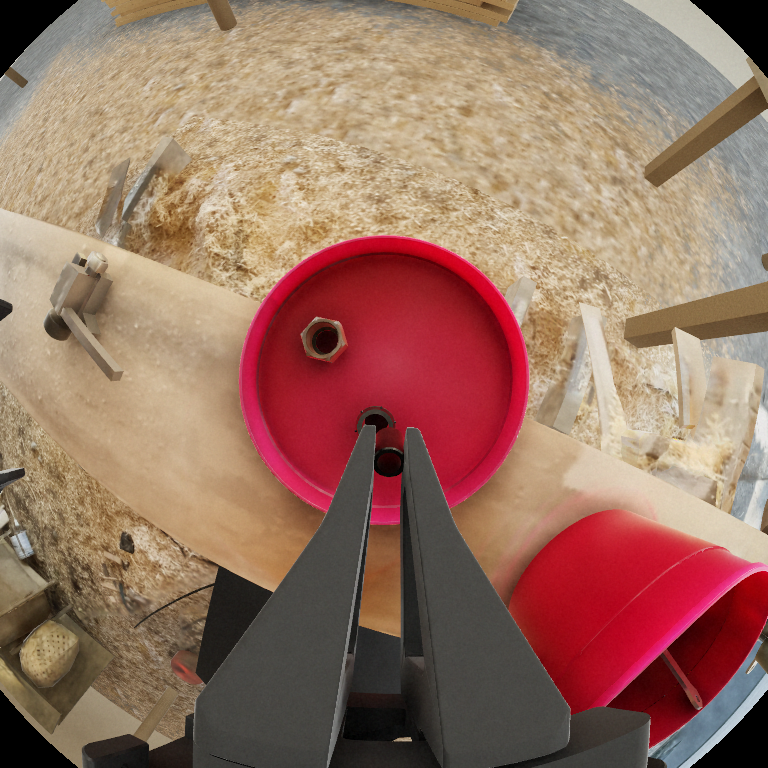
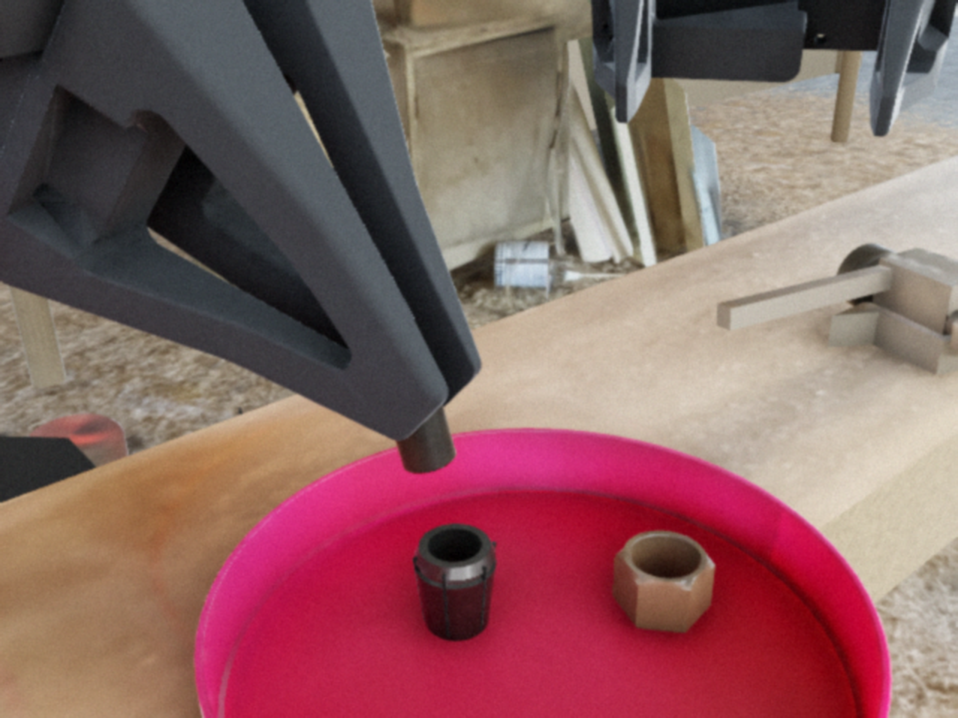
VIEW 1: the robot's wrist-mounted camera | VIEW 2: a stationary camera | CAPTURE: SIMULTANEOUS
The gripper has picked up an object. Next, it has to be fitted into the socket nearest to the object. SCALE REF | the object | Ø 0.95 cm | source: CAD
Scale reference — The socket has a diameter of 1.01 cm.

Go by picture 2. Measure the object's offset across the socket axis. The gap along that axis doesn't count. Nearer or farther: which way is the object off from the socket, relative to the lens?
Nearer

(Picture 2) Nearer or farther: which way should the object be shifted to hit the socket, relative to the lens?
Farther

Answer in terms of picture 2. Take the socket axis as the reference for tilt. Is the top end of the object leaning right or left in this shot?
Left.

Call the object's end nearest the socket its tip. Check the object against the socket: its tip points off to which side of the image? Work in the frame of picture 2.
Right

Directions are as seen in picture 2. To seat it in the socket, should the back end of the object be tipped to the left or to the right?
right

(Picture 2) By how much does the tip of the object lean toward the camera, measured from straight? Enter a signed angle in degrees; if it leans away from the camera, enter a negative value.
7.8°

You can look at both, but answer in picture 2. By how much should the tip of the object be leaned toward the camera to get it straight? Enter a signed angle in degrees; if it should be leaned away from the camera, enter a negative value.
-7.8°

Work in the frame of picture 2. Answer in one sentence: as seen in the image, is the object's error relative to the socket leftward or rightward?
Its error is leftward.

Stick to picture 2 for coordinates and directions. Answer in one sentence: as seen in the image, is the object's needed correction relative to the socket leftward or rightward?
Its needed correction is rightward.
